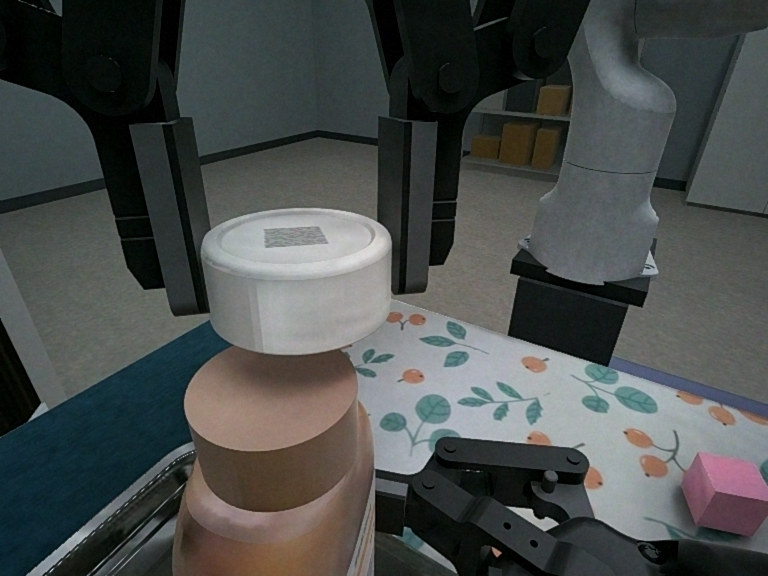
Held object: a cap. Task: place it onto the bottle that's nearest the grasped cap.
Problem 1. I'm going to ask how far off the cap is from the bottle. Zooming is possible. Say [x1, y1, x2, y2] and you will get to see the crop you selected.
[150, 246, 480, 576]
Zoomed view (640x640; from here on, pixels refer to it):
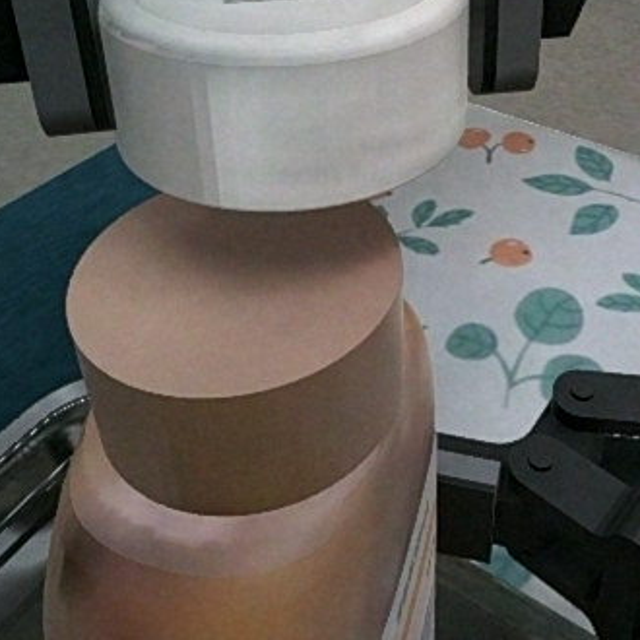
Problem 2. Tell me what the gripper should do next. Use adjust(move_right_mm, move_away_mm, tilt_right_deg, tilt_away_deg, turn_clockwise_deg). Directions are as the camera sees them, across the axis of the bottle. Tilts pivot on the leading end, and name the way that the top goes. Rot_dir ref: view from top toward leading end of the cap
adjust(-8.4, -13.0, -1, -3, 0)
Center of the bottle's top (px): (239, 266)
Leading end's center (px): (297, 114)
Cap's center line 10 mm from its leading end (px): (291, 39)
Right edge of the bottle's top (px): (401, 242)
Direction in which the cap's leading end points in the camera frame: [-0.02, 0.89, 0.45]
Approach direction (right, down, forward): [-0.02, 0.87, 0.49]
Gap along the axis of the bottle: 11 mm
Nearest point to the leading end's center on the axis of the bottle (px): (228, 185)
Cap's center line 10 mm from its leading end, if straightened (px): (291, 41)
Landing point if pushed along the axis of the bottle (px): (303, 189)
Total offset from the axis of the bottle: 15 mm
